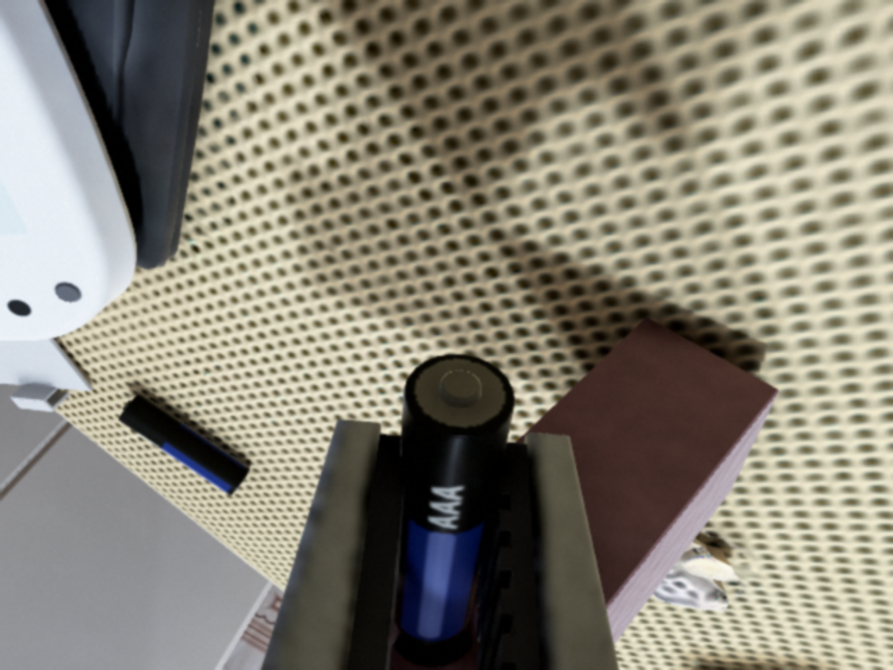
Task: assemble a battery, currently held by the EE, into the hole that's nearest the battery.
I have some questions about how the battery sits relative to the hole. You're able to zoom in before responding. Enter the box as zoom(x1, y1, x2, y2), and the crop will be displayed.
zoom(240, 360, 550, 670)
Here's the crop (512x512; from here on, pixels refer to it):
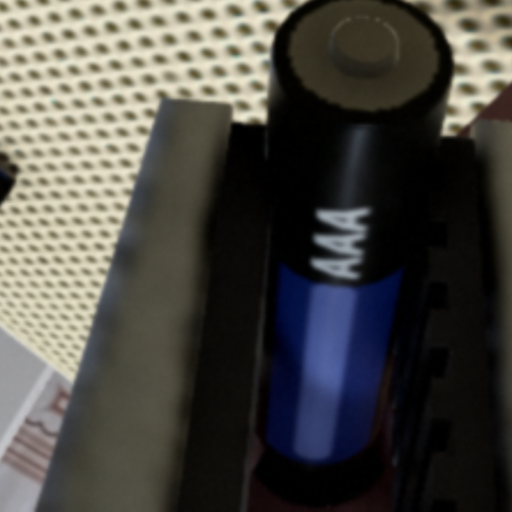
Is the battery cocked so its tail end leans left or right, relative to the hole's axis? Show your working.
Leading end at (315,412)
30 mm back along its center line: (345,190)
If it were straight, that would be at (312,200)
The difference has a component of 33.1 px right
At about 15.73 px/mm, that's 33.1 / 15.73 = 2.1 mm
Its tail end leans asin(2.1 / 30) = 4° that way, so its leading end points left
=> Right
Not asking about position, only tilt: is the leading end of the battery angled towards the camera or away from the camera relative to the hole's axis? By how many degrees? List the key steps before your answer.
If it were straight, the battery would be seen about 25° from end-on
It's seen about 27° from end-on
Its tail end leans 27 - 25 = 2° away from the camera, so its leading end points towards the camera
=> 2 degrees towards
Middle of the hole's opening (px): (318,429)
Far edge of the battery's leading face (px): (314,351)
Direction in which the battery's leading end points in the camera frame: [-0.08, 0.72, 0.69]
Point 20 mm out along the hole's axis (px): (317,305)
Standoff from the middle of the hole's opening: 2.9 mm
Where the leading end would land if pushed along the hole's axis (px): (315,428)
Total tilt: 4 degrees
